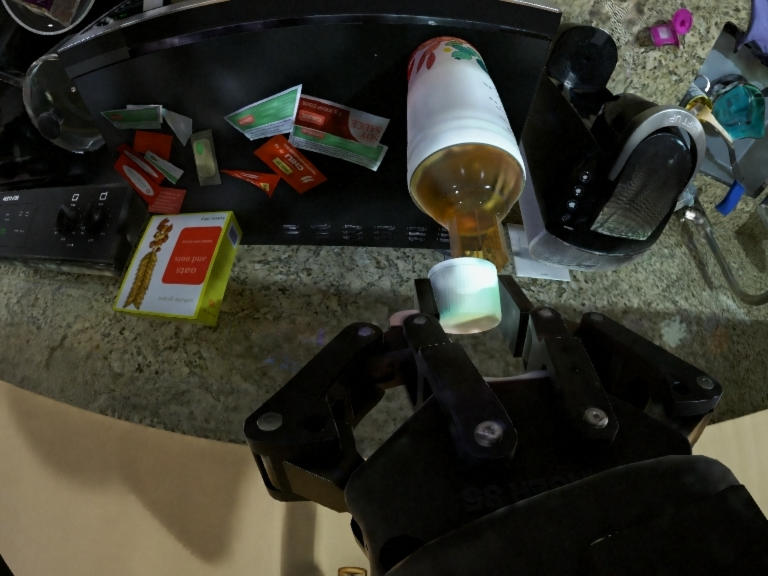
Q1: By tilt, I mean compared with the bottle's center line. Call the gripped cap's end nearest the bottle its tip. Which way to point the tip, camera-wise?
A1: Away from the camera.
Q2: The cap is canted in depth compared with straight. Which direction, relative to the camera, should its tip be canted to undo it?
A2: Away from the camera
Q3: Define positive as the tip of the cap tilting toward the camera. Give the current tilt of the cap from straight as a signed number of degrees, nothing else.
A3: 6
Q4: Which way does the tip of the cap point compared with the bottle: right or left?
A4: Right
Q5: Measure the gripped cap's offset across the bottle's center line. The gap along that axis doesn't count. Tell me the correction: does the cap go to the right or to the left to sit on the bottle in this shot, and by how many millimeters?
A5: To the right, 9 millimeters
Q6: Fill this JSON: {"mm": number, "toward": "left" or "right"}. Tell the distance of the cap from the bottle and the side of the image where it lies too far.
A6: {"mm": 9, "toward": "left"}
